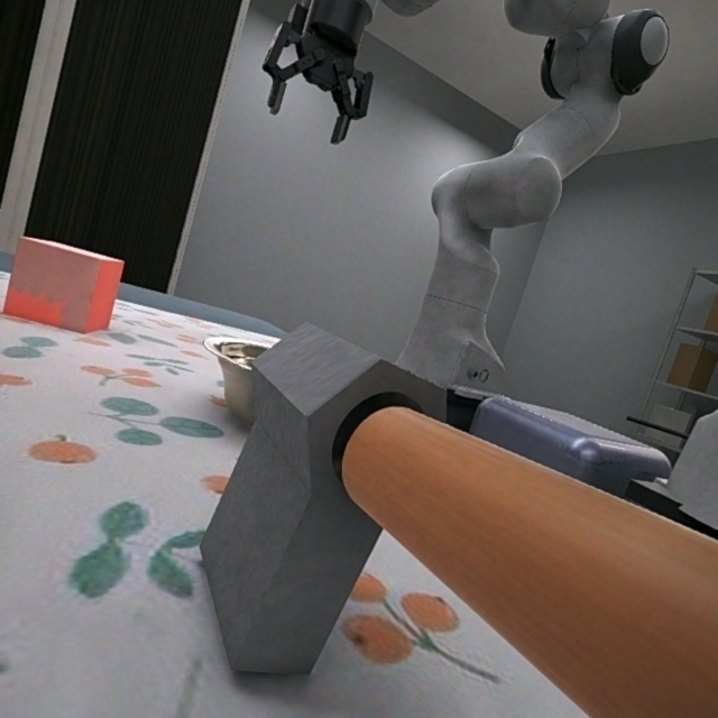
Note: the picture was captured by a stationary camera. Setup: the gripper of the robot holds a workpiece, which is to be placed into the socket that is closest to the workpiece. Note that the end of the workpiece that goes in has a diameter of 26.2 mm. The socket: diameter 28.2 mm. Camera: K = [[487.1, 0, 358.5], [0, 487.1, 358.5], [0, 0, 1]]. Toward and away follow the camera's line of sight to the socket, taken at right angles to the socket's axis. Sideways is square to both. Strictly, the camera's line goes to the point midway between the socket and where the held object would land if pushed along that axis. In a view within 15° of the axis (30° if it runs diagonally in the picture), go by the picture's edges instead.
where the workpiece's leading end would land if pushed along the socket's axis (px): (375, 447)
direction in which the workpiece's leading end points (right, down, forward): [-0.46, -0.15, 0.88]
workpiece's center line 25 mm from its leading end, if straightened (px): (449, 509)
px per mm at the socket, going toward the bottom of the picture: 3.9
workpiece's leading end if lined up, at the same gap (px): (395, 454)
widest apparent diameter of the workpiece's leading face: 108 px
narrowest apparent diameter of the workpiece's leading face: 85 px

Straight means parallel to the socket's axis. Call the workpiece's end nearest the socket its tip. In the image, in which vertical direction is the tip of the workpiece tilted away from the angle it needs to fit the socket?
Down

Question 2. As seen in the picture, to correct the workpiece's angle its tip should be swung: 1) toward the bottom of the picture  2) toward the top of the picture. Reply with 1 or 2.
2

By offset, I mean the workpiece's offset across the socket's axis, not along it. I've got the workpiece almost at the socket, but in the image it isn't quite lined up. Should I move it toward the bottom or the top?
top

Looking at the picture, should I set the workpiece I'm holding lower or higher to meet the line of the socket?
higher

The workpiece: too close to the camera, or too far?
Too close
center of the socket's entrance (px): (382, 444)
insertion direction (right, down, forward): [-0.43, -0.23, 0.87]
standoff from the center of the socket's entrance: 7 mm
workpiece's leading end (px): (387, 458)
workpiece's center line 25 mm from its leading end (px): (452, 500)
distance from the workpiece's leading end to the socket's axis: 2 mm
